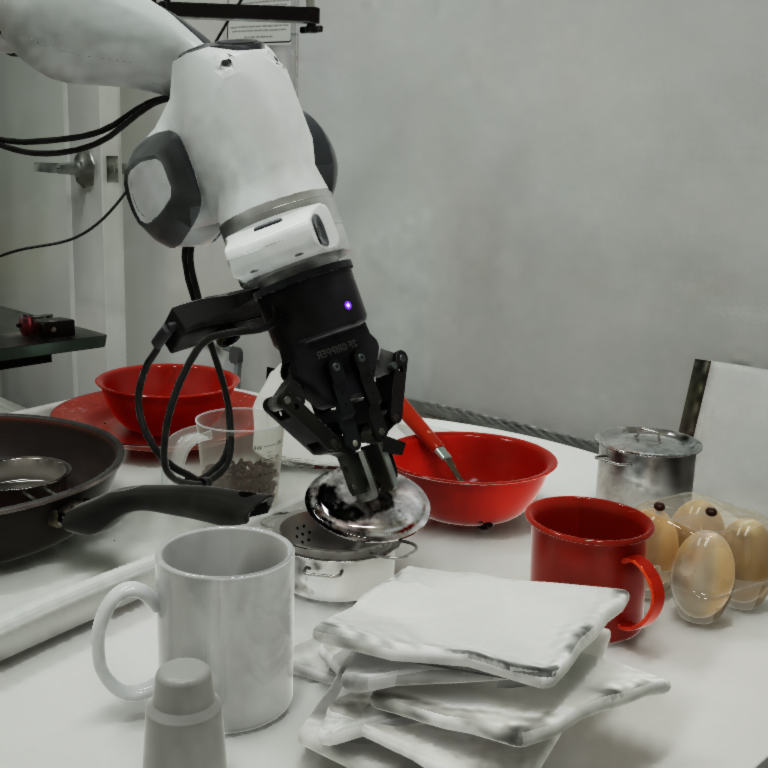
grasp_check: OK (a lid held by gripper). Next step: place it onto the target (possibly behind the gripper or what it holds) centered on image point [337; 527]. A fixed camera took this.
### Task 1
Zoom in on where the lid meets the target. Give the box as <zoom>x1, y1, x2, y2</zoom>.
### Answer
<zoom>180, 370, 540, 730</zoom>
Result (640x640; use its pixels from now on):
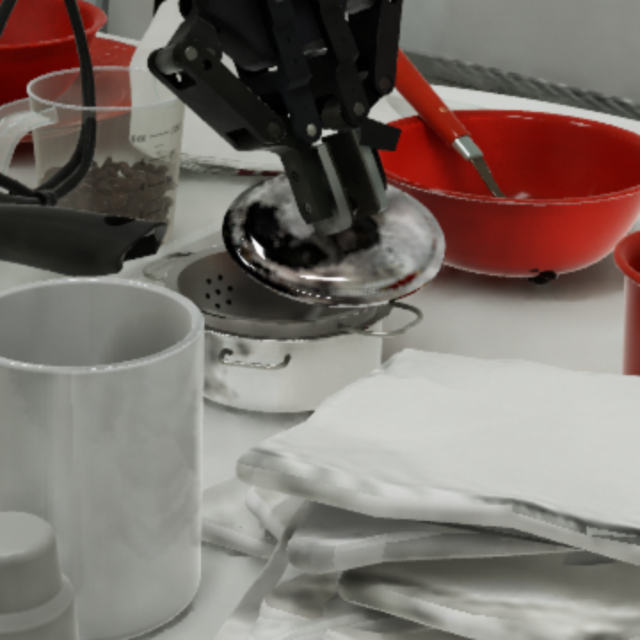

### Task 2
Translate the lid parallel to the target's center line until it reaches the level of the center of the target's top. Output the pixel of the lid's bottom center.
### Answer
[332, 284]

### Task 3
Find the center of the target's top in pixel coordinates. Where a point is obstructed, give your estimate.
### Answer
[279, 279]

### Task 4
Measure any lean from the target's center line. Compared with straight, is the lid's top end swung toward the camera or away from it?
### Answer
The top end is swung toward the camera.

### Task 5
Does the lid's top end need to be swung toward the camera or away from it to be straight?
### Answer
The top end needs to be swung away from the camera.

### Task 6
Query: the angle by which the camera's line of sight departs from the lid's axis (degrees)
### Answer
54

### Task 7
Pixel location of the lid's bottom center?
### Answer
[334, 236]

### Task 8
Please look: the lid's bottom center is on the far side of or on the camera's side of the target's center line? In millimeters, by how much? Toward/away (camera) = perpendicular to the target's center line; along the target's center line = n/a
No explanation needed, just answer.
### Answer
6 mm to the camera's side
